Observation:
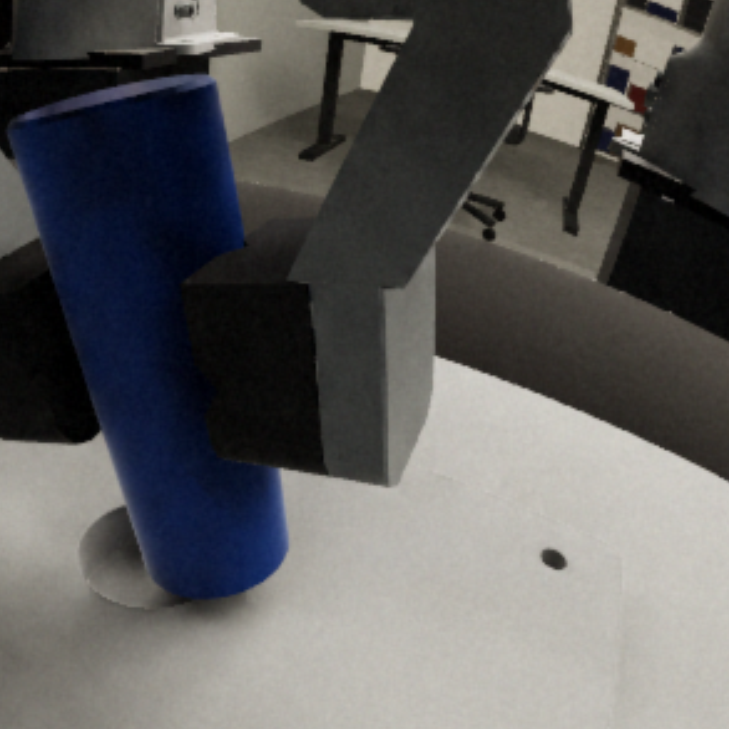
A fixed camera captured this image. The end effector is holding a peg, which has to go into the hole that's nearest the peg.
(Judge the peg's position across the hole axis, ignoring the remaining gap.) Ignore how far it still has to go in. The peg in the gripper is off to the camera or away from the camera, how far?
To the camera, 1.7 mm.
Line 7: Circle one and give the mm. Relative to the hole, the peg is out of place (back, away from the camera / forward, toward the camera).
Forward, toward the camera, 1.7 mm
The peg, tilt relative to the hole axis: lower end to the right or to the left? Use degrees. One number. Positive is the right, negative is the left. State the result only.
12
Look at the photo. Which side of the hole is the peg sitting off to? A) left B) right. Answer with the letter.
B
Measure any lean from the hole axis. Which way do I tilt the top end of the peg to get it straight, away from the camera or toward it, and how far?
Toward the camera, 4 degrees
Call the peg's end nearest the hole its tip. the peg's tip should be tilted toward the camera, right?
no
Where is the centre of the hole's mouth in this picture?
(152, 550)
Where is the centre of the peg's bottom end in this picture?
(216, 549)
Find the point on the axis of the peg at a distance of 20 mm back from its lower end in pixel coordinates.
(181, 395)
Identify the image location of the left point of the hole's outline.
(78, 549)
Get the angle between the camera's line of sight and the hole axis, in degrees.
44
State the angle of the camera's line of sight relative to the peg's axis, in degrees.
49
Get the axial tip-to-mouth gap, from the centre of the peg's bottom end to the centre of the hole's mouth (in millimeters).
2.1
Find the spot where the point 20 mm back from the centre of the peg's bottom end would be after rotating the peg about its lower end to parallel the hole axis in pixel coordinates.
(227, 400)
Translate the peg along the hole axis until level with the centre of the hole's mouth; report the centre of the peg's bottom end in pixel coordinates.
(216, 562)
